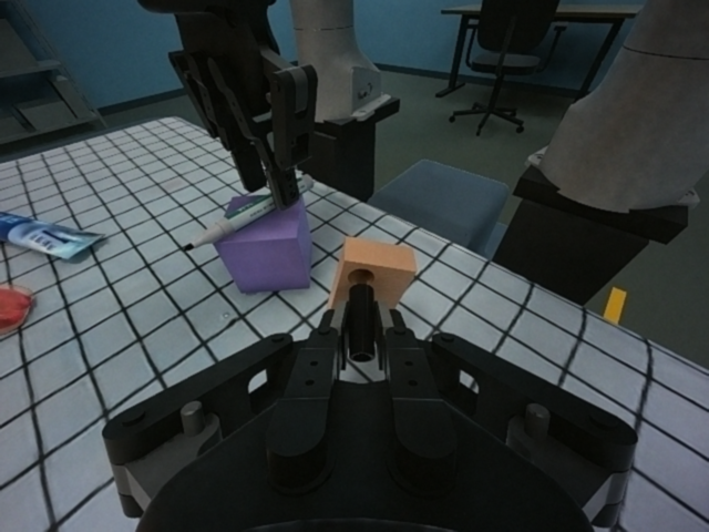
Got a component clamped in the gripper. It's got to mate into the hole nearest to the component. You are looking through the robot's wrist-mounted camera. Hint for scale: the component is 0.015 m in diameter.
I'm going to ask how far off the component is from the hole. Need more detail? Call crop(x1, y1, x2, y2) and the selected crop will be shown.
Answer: crop(290, 240, 430, 380)
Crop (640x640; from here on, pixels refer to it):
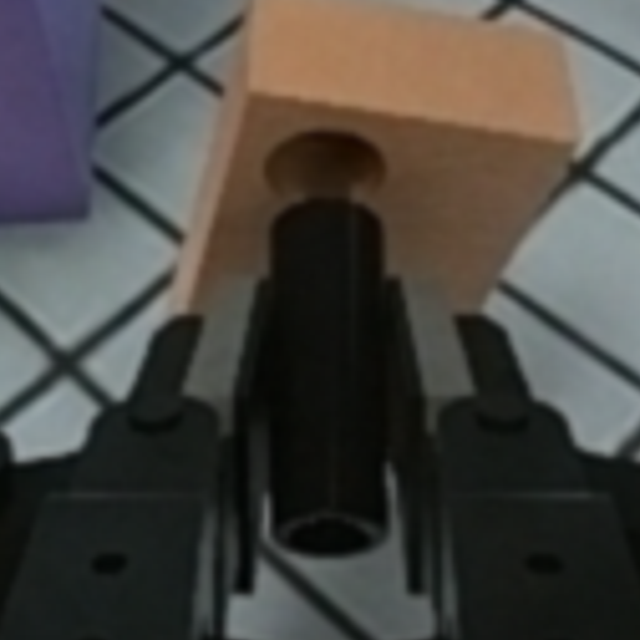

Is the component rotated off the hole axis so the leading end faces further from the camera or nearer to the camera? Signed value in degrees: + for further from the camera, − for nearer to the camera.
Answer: -2

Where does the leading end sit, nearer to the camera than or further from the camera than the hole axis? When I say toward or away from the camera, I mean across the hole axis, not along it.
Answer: further

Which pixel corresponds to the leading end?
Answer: (326, 230)

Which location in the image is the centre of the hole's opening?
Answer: (325, 171)

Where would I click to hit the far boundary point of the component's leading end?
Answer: (327, 263)

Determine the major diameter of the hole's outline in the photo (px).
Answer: 123

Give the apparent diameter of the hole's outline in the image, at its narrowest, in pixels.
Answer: 79

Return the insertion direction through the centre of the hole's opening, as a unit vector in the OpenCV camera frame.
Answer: [0.01, -0.73, 0.68]

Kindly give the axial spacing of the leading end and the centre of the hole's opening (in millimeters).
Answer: 5.2

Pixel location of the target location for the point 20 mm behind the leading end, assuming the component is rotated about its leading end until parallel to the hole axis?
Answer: (328, 362)

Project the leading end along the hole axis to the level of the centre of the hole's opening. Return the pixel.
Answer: (326, 199)
